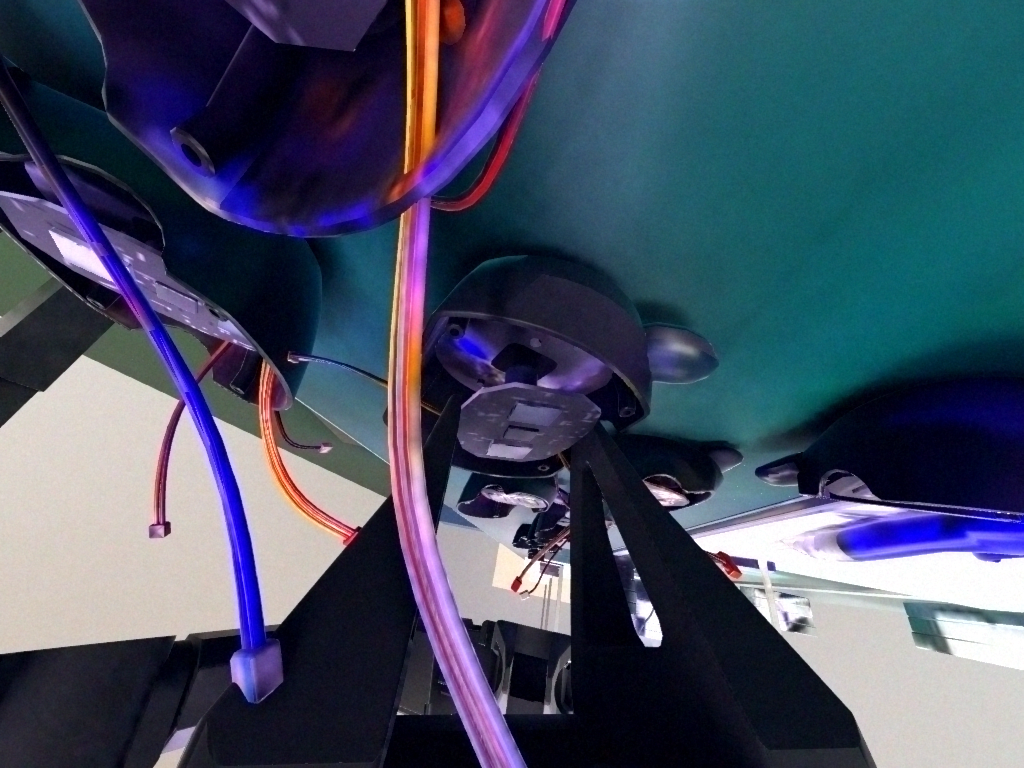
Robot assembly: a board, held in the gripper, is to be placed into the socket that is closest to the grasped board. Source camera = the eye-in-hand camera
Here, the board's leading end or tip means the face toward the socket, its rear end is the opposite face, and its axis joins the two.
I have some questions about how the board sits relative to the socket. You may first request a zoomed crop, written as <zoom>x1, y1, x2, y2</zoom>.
<zoom>430, 320, 570, 460</zoom>
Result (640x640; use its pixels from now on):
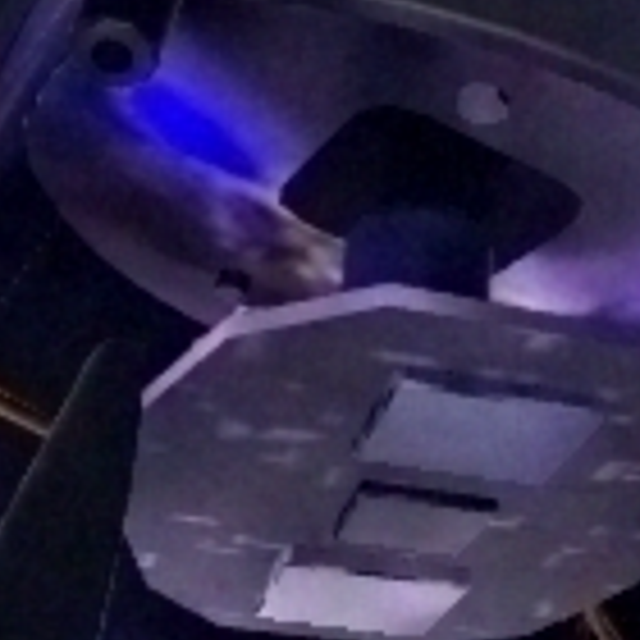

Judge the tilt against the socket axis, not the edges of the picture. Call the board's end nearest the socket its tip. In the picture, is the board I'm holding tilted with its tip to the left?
Yes

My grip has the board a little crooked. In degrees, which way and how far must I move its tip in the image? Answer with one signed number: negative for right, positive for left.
-7°
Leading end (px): [418, 234]
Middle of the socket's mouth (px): [426, 203]
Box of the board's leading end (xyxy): [345, 194, 490, 271]
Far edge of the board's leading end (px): [411, 271]
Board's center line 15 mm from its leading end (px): [410, 401]
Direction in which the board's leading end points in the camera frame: [0.06, -0.87, 0.49]
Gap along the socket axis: 3.2 mm
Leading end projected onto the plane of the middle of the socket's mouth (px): [424, 202]
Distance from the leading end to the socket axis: 0.2 mm
